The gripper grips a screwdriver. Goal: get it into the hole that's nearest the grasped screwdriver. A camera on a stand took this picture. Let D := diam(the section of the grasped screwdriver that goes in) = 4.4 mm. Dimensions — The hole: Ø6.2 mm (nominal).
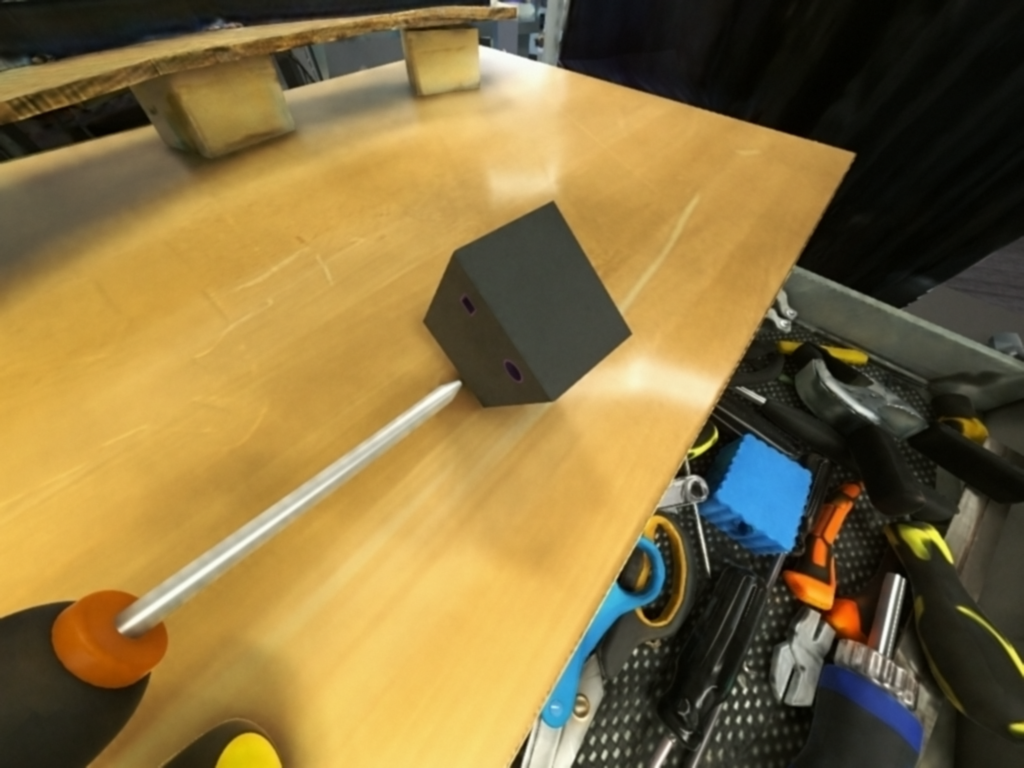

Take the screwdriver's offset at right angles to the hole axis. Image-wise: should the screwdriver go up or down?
Down

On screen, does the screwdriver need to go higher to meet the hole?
No

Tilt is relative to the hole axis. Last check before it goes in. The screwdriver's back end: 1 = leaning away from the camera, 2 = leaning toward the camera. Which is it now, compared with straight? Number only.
2

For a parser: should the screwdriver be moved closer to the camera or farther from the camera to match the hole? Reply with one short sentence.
It should be moved farther from the camera.
